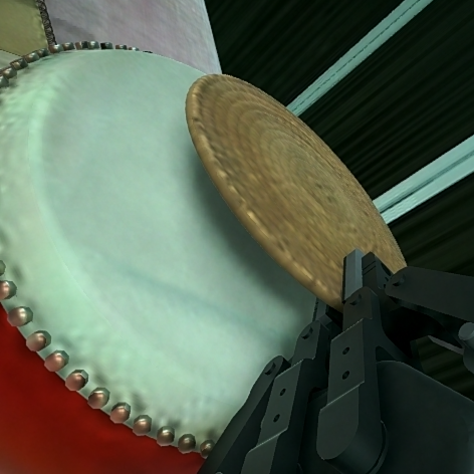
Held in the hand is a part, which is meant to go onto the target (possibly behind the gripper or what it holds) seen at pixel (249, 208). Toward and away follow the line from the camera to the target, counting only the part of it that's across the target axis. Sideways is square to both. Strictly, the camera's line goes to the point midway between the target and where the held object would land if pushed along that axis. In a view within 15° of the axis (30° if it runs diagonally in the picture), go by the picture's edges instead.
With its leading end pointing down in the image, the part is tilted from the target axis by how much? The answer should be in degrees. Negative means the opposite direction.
4
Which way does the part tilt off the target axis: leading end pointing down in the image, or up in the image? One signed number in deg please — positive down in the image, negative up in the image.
4
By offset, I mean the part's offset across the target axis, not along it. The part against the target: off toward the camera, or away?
away
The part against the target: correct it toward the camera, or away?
toward the camera
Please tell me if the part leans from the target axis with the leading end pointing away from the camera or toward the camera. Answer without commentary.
toward
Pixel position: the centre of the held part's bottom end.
(311, 194)
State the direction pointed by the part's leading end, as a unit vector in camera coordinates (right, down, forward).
[-0.73, 0.58, 0.37]
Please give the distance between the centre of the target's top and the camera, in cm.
21.0 cm
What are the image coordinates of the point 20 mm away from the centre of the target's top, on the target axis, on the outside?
(277, 186)
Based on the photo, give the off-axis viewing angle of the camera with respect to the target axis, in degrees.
56
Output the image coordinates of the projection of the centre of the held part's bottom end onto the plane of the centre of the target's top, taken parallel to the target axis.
(282, 216)
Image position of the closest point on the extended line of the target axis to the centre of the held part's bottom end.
(280, 184)
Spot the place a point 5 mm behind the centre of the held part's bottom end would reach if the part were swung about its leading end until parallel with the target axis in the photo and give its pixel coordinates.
(318, 189)
